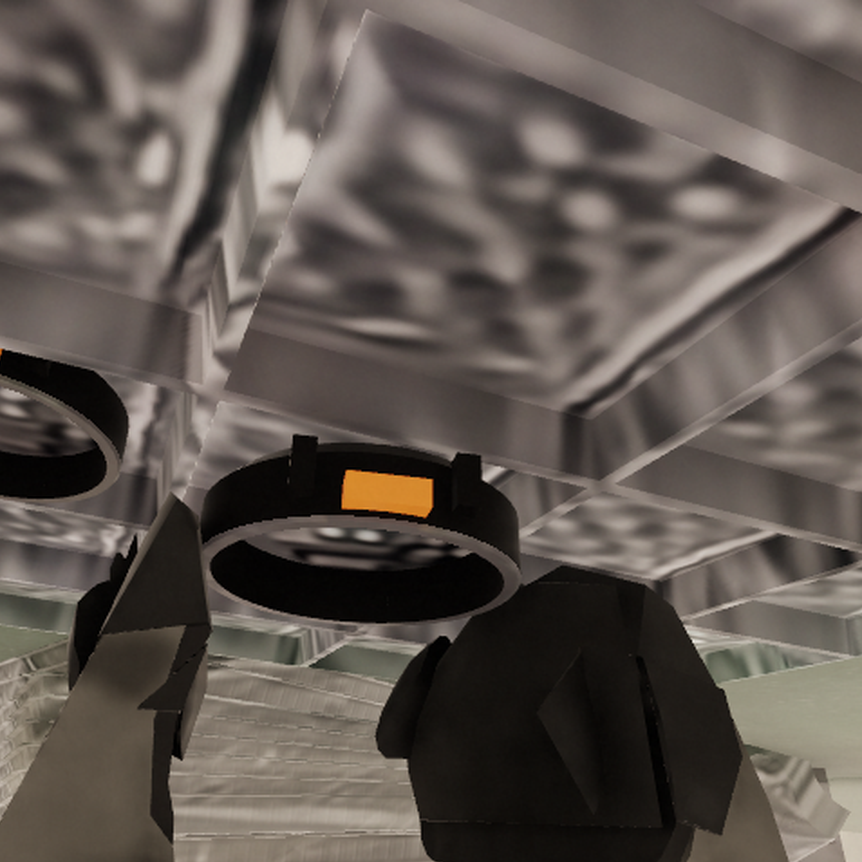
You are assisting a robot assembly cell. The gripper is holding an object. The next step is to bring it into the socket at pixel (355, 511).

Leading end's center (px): [358, 509]
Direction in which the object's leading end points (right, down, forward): [0.07, -0.91, 0.40]
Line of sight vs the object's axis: 65°
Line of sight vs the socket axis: 65°
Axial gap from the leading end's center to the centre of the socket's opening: 0.0130 m
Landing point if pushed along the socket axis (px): [361, 437]
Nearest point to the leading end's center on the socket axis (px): [352, 572]
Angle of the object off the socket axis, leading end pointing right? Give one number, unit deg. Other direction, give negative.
0
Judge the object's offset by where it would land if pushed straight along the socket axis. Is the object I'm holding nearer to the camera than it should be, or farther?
It's nearer than it should be.
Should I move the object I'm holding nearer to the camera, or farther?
I should move it farther.
